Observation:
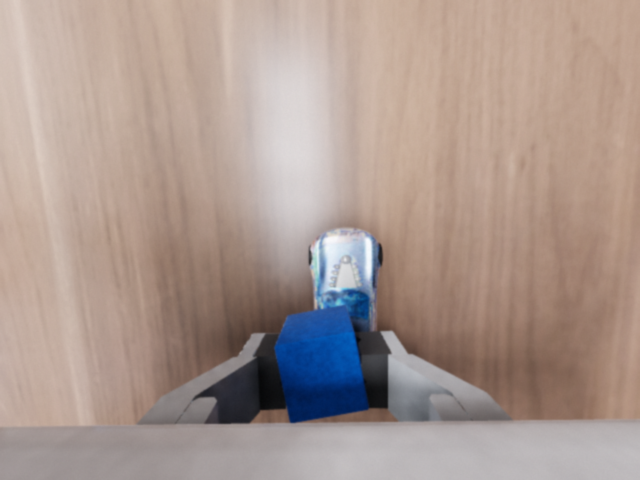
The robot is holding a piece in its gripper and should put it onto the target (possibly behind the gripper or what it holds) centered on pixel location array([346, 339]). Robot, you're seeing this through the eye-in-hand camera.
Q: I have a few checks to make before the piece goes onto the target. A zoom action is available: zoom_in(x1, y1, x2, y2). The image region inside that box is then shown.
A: zoom_in(260, 260, 420, 420)
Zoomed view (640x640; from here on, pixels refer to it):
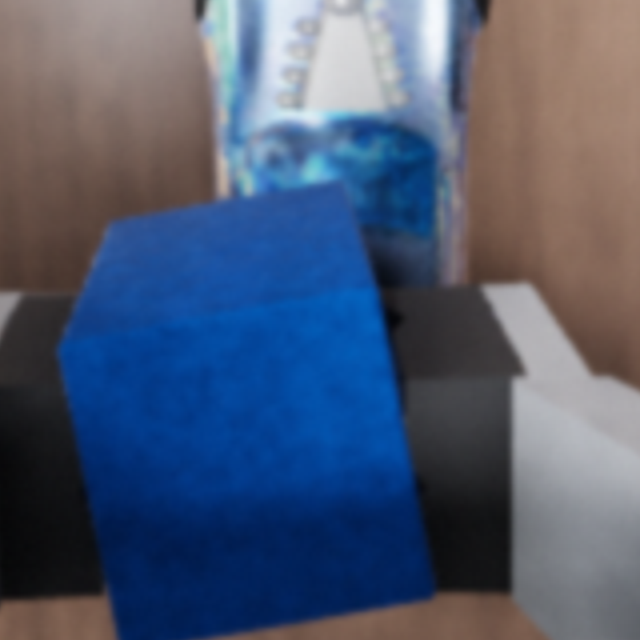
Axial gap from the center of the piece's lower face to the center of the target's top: 2.2 mm
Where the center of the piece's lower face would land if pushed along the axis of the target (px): [249, 301]
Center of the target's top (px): [346, 318]
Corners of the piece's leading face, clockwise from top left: [108, 219], [343, 175], [387, 406], [154, 448]
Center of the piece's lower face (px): [248, 313]
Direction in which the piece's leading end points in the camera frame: [0.01, -0.04, 1.00]
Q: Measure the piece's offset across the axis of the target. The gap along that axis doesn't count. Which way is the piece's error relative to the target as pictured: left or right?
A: Left
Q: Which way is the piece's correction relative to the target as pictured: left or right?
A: Right
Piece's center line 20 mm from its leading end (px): [247, 435]
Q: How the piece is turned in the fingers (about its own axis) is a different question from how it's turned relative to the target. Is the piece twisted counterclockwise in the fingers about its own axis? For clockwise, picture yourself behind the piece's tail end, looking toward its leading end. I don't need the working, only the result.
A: Yes
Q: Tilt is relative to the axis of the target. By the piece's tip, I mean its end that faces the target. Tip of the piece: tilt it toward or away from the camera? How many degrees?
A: Toward, 4°
